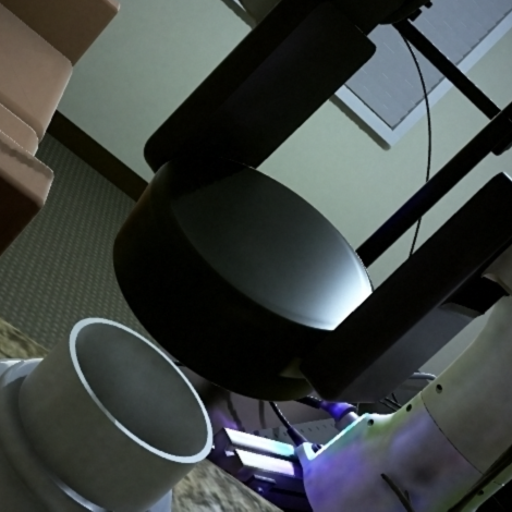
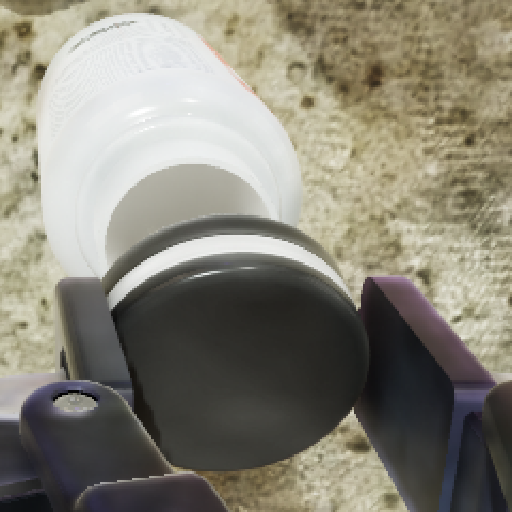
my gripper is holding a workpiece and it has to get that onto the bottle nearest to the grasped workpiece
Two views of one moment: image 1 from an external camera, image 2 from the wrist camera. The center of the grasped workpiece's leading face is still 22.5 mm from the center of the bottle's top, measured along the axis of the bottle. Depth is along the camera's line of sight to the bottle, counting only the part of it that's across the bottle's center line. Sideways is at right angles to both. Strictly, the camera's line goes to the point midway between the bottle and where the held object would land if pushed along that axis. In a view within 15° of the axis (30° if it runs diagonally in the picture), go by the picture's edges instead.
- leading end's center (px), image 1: (224, 301)
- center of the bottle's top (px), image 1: (143, 386)
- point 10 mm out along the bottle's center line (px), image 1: (181, 348)
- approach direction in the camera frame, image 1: [-0.67, 0.69, 0.28]
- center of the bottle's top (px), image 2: (188, 244)
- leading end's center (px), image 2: (216, 318)
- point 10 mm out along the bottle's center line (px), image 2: (197, 265)
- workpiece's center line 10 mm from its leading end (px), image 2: (227, 361)
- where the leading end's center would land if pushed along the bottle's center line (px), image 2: (195, 266)
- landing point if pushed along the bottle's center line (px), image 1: (133, 392)
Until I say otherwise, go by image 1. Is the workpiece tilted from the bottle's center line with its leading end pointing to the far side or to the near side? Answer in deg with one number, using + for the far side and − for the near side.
14
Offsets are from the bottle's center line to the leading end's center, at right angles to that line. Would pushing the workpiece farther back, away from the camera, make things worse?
No
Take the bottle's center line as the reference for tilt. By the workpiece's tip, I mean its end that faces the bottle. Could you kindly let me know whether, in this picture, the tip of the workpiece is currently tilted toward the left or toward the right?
The tip is tilted toward the right.
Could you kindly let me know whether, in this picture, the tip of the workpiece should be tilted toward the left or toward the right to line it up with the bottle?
The tip should be tilted toward the left.
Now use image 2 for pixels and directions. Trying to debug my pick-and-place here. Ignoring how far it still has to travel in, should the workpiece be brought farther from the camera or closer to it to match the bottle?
Closer
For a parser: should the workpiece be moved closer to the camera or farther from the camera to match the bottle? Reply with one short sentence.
It should be moved closer to the camera.
